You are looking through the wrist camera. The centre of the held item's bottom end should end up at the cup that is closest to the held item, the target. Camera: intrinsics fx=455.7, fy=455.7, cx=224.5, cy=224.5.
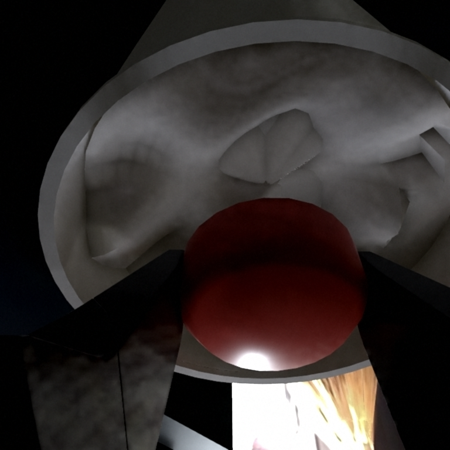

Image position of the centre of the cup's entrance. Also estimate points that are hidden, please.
(274, 260)

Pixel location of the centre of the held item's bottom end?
(268, 268)

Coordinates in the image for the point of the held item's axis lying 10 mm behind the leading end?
(272, 299)

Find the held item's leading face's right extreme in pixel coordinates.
(356, 259)

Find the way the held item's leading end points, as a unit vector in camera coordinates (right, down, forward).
[0.00, -0.62, 0.78]

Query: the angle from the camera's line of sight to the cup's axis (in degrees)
44.8

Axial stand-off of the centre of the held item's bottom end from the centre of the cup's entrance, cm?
0.22 cm

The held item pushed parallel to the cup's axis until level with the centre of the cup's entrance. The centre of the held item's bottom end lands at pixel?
(268, 262)

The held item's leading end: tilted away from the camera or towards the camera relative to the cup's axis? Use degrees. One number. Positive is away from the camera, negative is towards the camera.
1.6

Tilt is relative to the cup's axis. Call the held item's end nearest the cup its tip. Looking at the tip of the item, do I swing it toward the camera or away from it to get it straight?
Toward

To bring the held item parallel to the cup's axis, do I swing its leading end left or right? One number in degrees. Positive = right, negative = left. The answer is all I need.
0.5

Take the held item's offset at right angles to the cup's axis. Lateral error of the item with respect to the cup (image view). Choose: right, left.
Left

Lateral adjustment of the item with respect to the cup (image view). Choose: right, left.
Right
